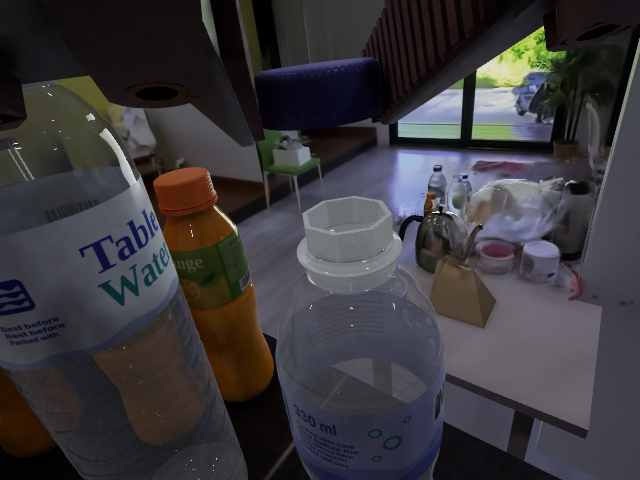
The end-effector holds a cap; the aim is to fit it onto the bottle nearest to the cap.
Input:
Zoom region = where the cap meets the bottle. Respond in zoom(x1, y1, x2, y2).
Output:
zoom(190, 70, 490, 370)
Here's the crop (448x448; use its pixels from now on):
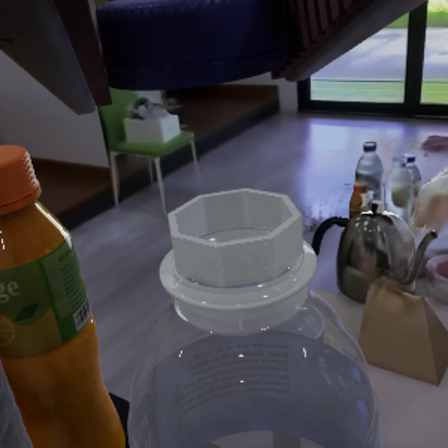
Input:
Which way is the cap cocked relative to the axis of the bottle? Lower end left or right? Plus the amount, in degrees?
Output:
Left, 0.1°
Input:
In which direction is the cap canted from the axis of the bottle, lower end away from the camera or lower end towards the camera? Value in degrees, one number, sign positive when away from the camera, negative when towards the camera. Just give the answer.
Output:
-0.6
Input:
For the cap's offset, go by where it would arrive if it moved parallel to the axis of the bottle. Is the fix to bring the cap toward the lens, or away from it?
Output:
Toward the lens, 2.2 mm.
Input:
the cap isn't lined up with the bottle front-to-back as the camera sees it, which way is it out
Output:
back, away from the camera
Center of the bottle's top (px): (232, 214)
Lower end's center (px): (195, 69)
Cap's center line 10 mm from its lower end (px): (188, 5)
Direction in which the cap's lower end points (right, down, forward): [0.12, 0.88, 0.46]
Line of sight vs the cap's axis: 80.9°
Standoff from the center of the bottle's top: 26.9 mm
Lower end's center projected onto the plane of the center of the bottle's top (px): (211, 212)
